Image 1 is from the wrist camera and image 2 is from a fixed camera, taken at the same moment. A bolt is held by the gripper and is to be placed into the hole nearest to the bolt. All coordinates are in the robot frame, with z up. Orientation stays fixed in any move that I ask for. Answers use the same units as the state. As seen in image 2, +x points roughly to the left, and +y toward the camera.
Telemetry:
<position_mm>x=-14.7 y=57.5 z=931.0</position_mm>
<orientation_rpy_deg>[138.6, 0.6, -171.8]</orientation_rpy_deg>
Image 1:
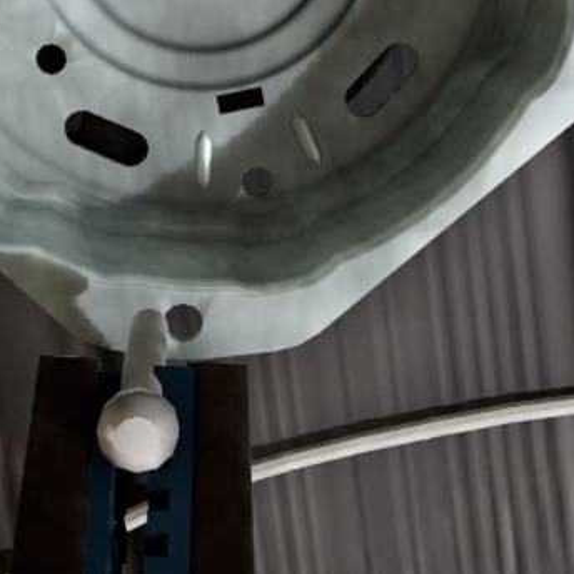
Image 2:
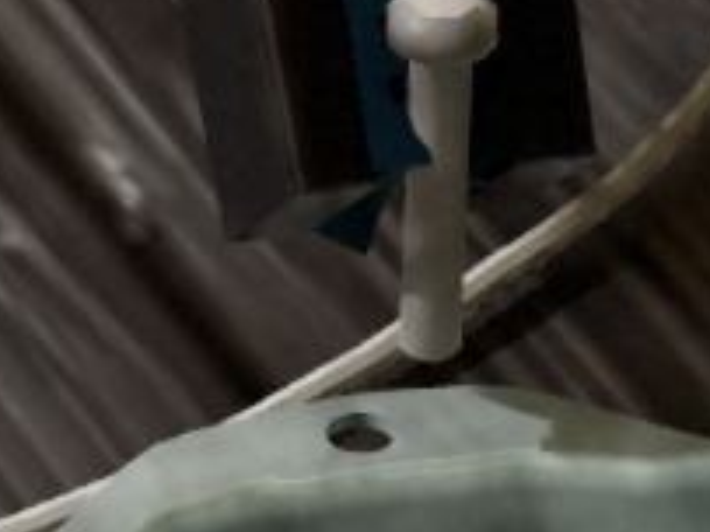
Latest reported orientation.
[138.6, 0.6, -171.8]
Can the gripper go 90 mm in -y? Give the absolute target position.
x=-14.7 y=-32.5 z=931.0
